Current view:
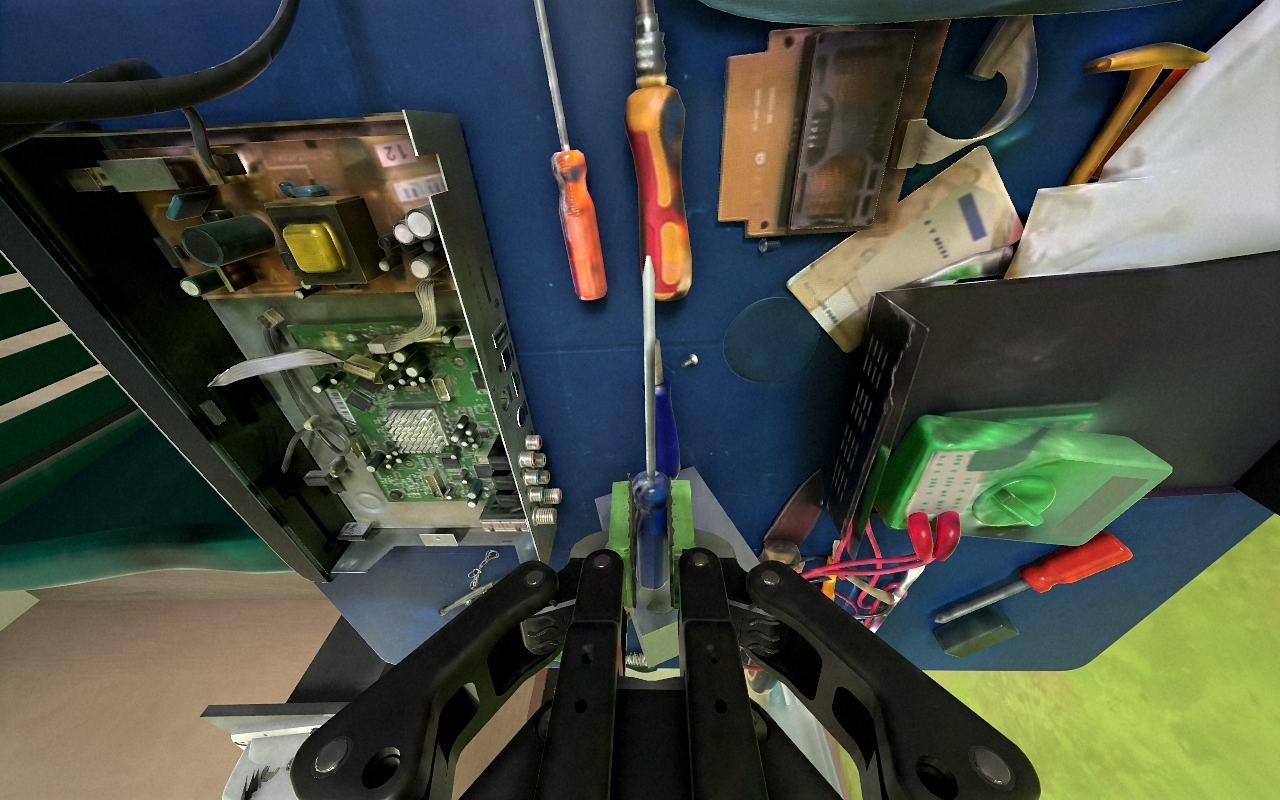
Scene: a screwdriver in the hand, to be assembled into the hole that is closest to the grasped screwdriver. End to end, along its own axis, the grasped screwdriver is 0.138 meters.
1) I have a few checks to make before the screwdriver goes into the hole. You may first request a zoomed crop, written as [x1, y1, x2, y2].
[580, 460, 750, 630]
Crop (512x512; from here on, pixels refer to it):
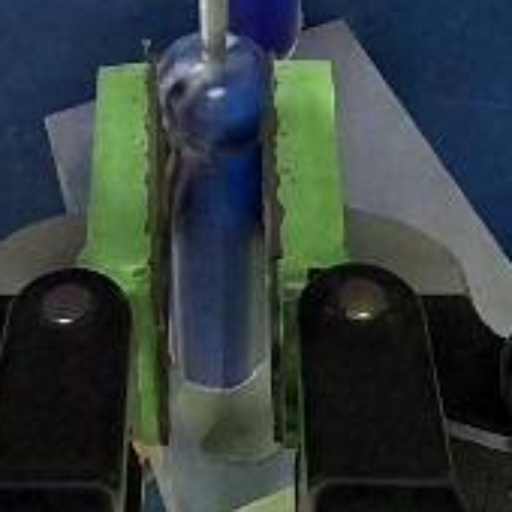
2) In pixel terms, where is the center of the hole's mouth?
[239, 402]
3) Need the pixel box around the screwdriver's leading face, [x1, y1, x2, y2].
[170, 310, 265, 397]
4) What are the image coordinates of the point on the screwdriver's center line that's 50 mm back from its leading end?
[214, 114]
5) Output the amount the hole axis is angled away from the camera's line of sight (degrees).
30°
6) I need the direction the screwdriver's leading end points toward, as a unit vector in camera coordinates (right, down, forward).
[0.02, 0.84, 0.55]
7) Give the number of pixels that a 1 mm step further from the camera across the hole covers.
6.1
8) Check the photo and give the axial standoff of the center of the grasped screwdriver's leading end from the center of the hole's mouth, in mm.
18 mm
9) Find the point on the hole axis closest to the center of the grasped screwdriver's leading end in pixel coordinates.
[230, 334]
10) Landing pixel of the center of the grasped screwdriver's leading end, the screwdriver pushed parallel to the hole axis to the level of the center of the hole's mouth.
[227, 420]
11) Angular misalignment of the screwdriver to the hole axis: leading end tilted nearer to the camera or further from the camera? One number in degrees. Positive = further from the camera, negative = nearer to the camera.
0
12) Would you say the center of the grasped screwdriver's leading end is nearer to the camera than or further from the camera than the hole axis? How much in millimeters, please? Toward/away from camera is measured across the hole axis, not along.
Nearer, 3 mm
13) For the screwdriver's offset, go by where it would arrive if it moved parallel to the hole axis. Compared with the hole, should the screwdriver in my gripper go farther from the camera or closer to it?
It should go farther from the camera.
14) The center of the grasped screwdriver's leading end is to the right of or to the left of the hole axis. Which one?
Left
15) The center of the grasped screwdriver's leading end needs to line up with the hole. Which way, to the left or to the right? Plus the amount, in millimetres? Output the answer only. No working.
Right, 2 mm
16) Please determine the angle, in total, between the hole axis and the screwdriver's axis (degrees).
5°
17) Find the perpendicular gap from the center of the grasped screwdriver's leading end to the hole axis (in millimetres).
3 mm
